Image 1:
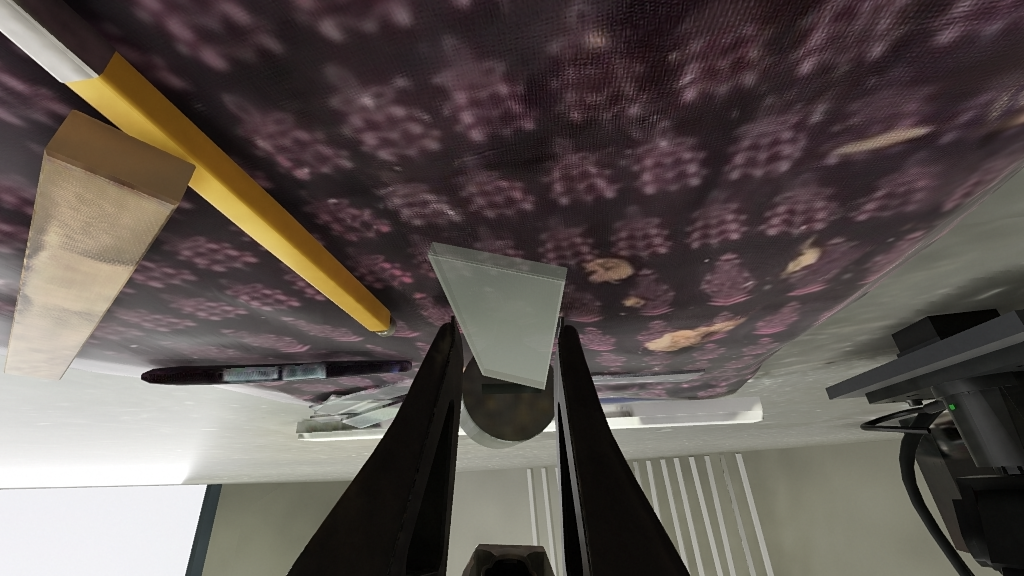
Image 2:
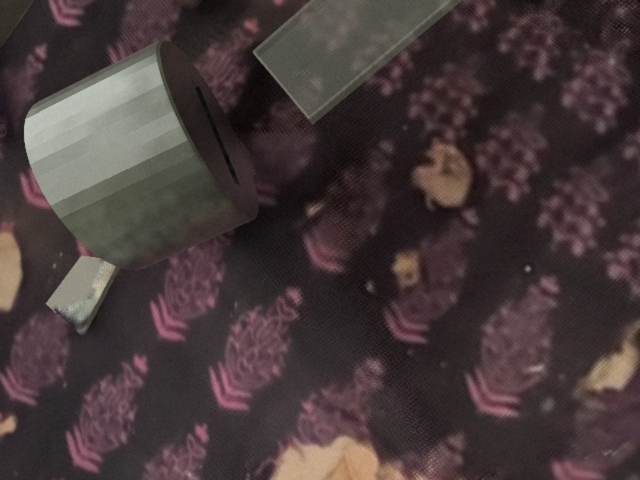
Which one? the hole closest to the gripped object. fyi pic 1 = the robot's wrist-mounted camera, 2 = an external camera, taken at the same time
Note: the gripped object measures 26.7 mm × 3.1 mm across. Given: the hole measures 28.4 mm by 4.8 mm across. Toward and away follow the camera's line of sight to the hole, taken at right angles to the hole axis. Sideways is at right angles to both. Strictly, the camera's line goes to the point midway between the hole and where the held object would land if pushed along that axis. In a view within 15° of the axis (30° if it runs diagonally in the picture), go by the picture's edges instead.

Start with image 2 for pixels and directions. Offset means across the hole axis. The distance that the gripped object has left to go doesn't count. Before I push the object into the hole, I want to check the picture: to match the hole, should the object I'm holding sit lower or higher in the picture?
lower
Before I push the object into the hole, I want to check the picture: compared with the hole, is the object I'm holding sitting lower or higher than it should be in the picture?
higher
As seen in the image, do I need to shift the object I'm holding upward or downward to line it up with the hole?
downward
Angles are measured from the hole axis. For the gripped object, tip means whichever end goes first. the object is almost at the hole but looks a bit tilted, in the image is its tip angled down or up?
its tip is angled down.
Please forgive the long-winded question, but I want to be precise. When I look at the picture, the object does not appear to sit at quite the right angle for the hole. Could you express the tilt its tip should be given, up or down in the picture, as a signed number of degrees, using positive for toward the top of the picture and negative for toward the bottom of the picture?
+14°
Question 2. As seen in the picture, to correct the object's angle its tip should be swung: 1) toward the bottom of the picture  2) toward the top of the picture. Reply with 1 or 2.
2
